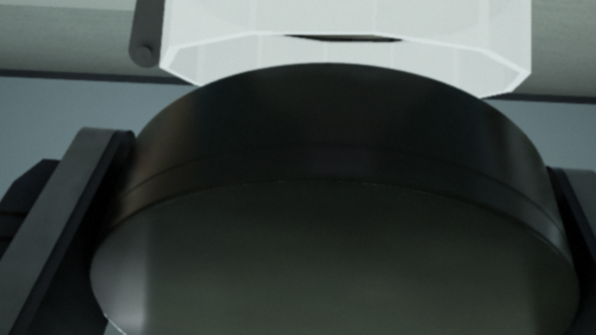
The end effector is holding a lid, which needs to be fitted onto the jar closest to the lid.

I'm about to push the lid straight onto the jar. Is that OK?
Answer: No. Swing the lid's back end 36° away from the viewer, pivoting on its leading end. Then push it straight on.
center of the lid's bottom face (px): (332, 215)
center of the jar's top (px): (340, 81)
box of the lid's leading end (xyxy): [124, 60, 549, 305]
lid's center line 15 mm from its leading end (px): (329, 306)
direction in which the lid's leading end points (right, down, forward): [0.05, -0.72, 0.69]
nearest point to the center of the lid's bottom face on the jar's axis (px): (335, 215)
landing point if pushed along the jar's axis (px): (337, 80)
